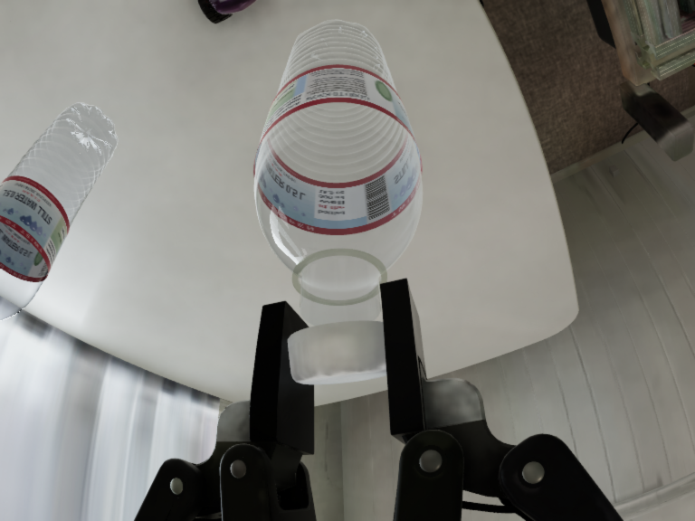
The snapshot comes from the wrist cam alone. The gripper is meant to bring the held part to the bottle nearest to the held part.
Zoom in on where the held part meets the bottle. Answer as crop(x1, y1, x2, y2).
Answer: crop(250, 230, 440, 420)
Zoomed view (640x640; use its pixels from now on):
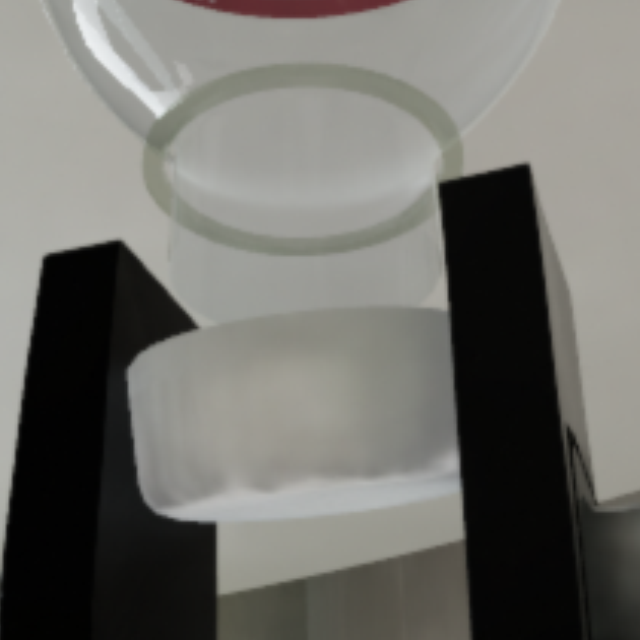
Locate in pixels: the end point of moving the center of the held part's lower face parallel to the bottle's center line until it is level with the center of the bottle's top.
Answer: (306,275)
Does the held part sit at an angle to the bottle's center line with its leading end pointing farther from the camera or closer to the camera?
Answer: closer
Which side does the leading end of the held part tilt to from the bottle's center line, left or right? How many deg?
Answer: 5° left
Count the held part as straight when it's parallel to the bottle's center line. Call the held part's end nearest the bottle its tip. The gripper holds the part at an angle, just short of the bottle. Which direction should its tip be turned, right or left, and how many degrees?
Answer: Right, 5 degrees
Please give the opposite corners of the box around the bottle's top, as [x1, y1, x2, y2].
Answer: [167, 198, 443, 338]
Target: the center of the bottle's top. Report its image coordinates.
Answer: (305,274)
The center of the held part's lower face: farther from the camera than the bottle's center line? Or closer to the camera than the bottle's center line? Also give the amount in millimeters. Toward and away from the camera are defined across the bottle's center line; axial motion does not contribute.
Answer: 0.1 mm farther
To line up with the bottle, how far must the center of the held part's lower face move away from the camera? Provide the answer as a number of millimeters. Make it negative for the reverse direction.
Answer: -0.1
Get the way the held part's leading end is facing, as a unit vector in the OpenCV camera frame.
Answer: [-0.11, -0.91, 0.41]
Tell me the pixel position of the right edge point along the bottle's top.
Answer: (444,270)
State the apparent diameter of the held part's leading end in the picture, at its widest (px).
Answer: 362
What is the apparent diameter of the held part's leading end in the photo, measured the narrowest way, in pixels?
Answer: 80
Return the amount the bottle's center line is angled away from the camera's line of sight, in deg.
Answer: 60
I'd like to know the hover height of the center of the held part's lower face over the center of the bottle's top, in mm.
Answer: 7.2
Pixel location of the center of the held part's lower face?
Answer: (308,354)
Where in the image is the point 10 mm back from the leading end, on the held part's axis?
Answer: (322,479)
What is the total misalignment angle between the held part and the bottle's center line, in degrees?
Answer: 15
